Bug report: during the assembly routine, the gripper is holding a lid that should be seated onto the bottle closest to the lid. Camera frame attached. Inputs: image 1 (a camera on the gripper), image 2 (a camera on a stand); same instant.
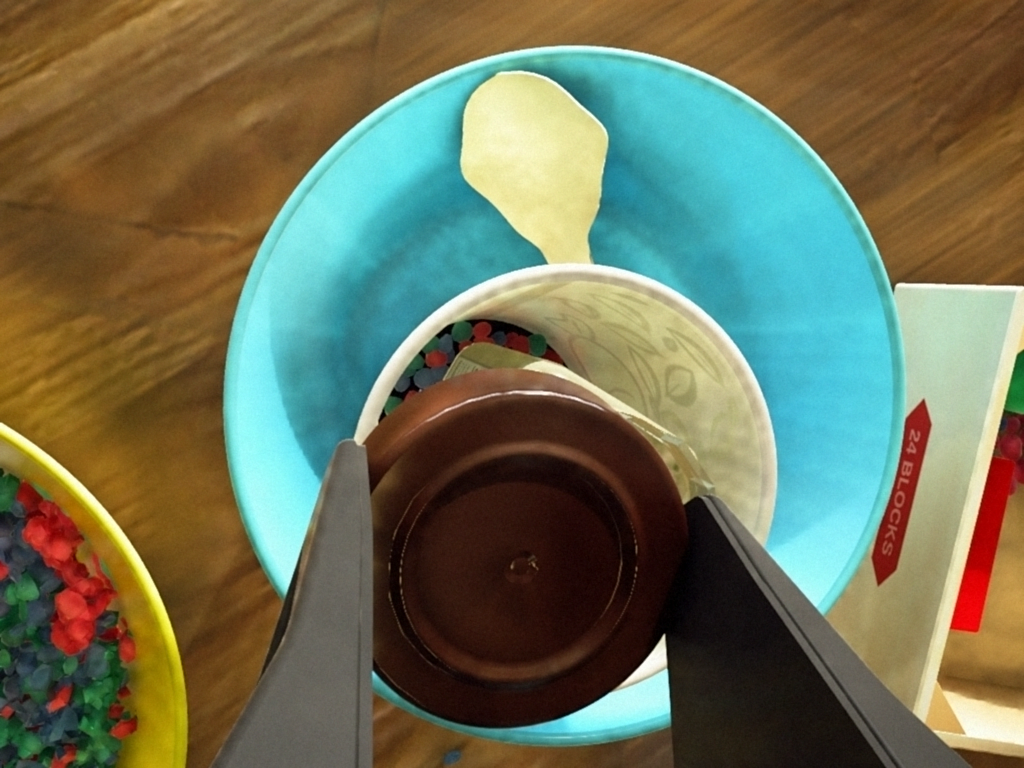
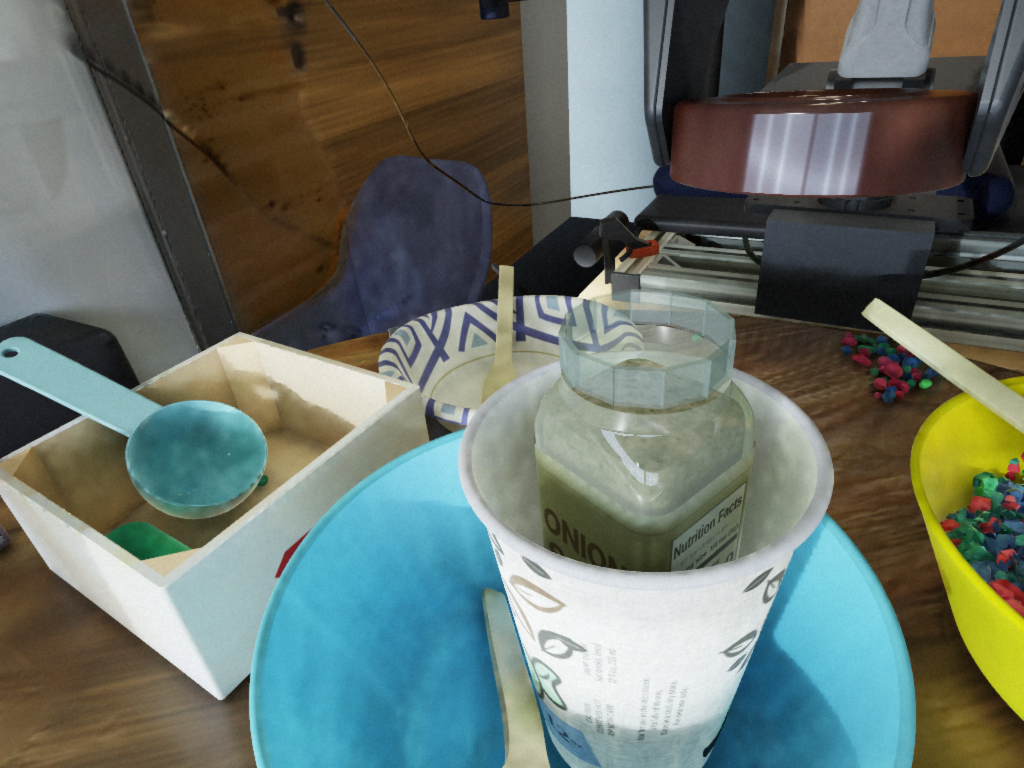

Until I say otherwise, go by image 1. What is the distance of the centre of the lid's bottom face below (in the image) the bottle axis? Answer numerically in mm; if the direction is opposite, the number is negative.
-9
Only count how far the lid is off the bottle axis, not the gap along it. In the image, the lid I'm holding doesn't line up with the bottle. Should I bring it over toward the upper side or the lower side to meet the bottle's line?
lower
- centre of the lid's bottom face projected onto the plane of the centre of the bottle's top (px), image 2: [776, 358]
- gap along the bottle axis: 36 mm
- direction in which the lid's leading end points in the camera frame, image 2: [0.04, 0.90, 0.43]
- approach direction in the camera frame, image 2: [0.08, 0.84, 0.54]
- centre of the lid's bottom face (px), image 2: [805, 175]
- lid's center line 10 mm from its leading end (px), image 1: [516, 561]
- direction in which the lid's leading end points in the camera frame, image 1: [-0.21, -0.23, 0.95]
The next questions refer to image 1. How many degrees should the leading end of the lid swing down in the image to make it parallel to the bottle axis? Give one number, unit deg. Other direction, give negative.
7
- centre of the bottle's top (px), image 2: [645, 325]
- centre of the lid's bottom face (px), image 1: [500, 532]
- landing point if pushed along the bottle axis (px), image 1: [457, 481]
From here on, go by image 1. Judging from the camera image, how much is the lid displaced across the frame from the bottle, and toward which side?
27 mm toward the left
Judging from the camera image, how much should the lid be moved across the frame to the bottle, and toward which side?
27 mm toward the right
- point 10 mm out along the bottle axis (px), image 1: [632, 544]
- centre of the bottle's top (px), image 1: [613, 529]
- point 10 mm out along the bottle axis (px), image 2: [647, 284]
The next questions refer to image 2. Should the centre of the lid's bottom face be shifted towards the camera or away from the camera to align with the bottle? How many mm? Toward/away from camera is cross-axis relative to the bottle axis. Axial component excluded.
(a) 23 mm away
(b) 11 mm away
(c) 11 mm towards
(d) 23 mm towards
b
